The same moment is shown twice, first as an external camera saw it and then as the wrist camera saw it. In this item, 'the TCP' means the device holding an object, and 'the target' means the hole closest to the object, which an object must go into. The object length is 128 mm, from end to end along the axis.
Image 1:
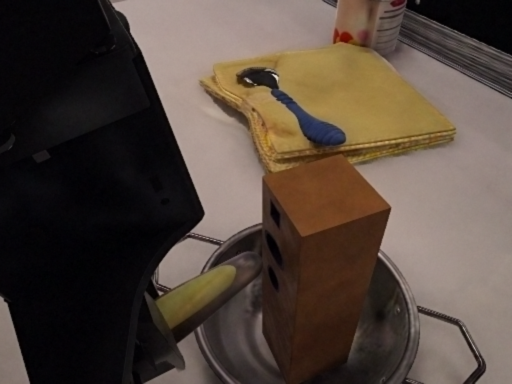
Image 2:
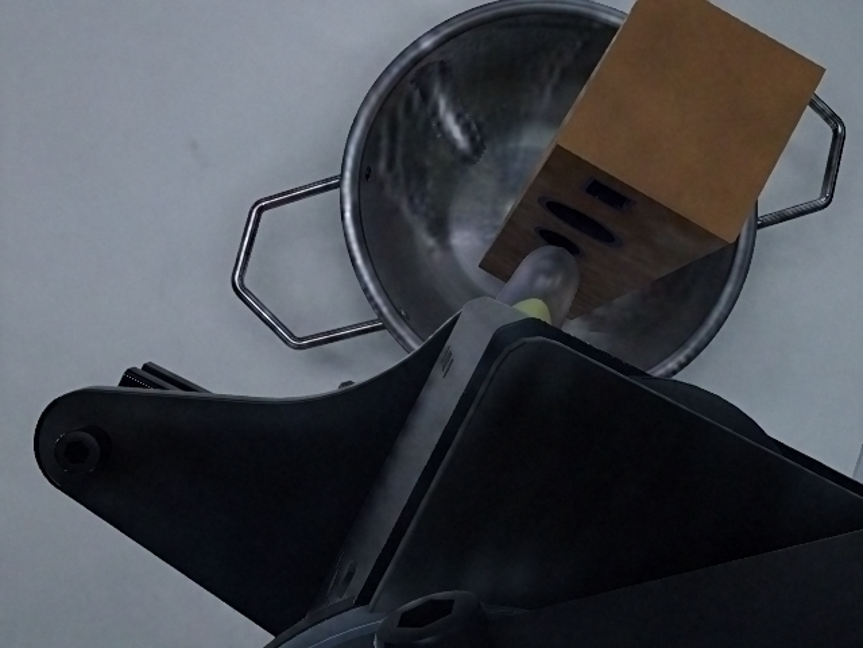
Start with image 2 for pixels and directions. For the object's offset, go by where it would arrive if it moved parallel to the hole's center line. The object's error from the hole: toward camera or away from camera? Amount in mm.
Away from camera, 2.1 mm.
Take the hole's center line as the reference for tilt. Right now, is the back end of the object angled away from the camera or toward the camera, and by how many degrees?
Away from the camera, 22 degrees
